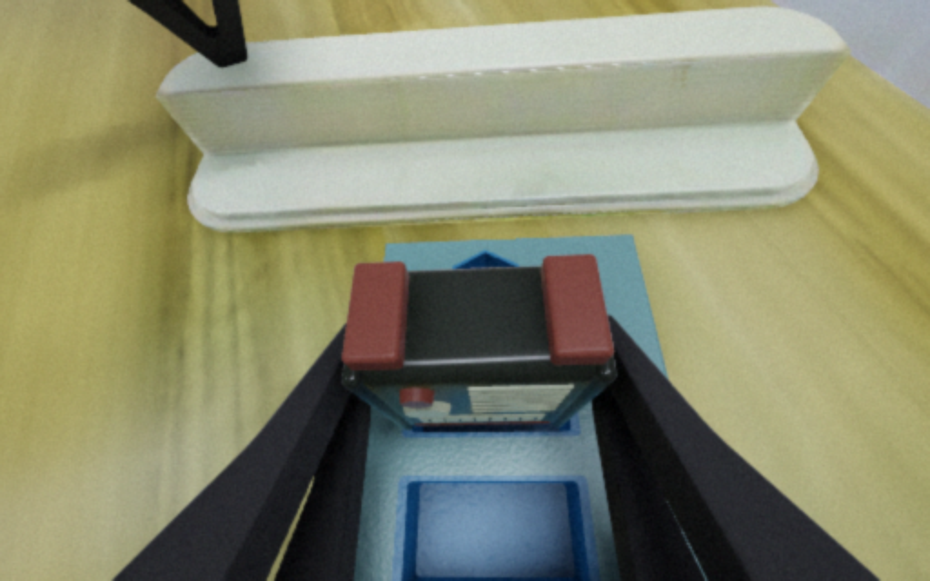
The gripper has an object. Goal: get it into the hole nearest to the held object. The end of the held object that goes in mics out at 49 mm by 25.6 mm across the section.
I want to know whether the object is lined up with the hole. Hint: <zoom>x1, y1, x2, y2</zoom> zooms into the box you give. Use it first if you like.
<zoom>320, 260, 610, 550</zoom>
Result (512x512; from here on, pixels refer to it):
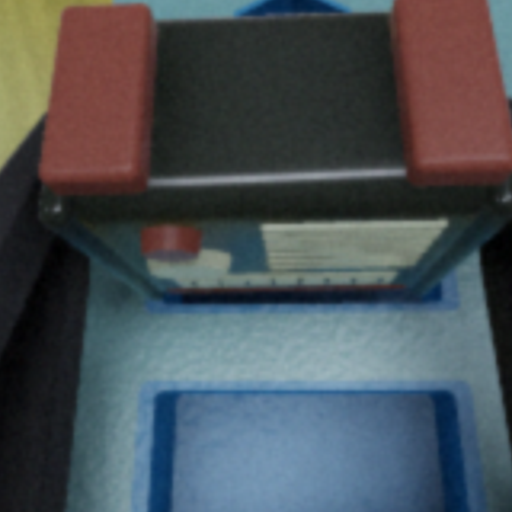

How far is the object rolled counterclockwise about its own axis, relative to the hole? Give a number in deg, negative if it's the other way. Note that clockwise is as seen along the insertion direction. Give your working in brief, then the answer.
Across its lower end, its midline runs from (154, 229) to (416, 223)
Matched to the hole, that would run from (154, 228) to (417, 225)
So it's rolled about 1° counterclockwise
Answer: 1

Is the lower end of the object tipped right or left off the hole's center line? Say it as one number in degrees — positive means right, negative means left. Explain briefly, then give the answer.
Lower end at (284, 226)
50 mm back along its center line: (276, 128)
If it were straight, that would be at (273, 124)
The difference has a component of 3.5 px right
At about 8.41 px/mm, that's 3.5 / 8.41 = 0.4 mm
Its top leans asin(0.4 / 50) = 0° that way
Answer: 0
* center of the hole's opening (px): (298, 228)
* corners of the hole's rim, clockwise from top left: (169, 163), (426, 157), (444, 302), (160, 305)
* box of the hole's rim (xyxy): [160, 157, 444, 305]
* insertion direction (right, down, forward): [0.06, 0.47, 0.88]
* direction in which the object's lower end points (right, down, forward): [0.06, 0.46, 0.89]

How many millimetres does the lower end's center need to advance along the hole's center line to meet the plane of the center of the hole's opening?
Can't tell exactly from nearly end-on: probably 0 to 12 mm. A look from the side would help.
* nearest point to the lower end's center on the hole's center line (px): (298, 227)
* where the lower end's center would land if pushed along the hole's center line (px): (284, 228)
